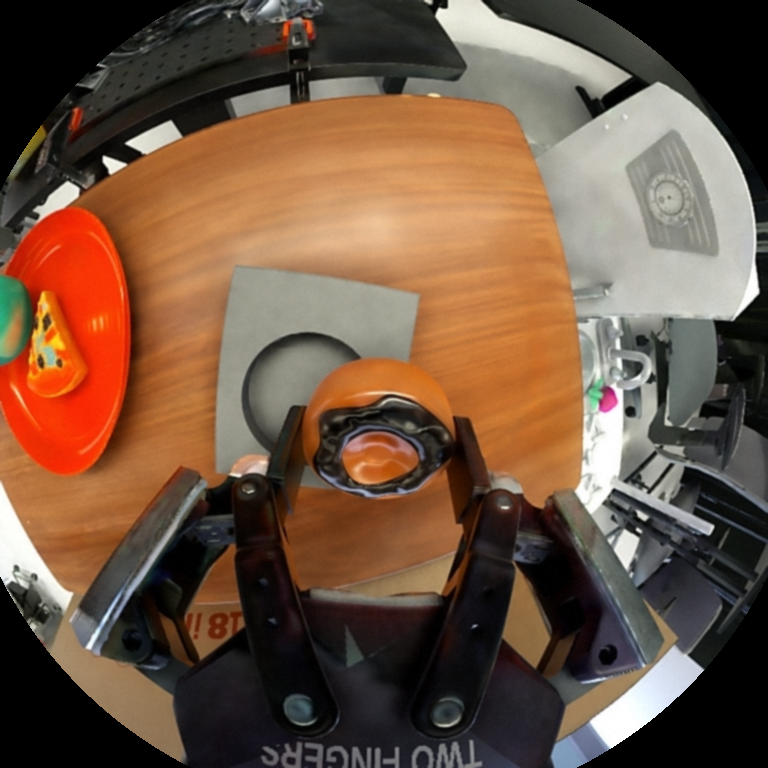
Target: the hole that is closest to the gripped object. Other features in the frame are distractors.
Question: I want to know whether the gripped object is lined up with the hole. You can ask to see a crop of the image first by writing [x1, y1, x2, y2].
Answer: [160, 150, 590, 580]
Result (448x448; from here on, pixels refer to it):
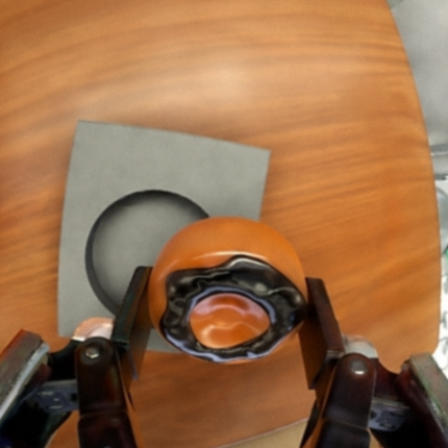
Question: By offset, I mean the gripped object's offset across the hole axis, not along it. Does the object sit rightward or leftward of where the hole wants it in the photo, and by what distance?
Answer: Rightward, 31 mm
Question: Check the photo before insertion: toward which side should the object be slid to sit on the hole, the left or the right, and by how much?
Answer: The left, 31 mm
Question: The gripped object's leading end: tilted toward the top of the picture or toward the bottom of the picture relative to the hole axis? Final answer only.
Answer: Up
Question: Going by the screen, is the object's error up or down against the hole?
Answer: The error is down on the screen.
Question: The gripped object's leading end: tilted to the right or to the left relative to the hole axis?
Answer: Right
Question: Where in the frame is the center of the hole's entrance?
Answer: [154, 262]
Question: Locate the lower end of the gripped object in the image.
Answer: [228, 277]
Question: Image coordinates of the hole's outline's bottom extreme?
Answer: [159, 329]
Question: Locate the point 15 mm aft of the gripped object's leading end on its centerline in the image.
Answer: [227, 302]
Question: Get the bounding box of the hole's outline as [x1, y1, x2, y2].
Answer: [85, 190, 225, 328]
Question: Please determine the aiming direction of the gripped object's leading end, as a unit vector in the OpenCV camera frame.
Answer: [0.01, -0.53, 0.85]
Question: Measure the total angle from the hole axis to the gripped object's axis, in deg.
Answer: 25.0
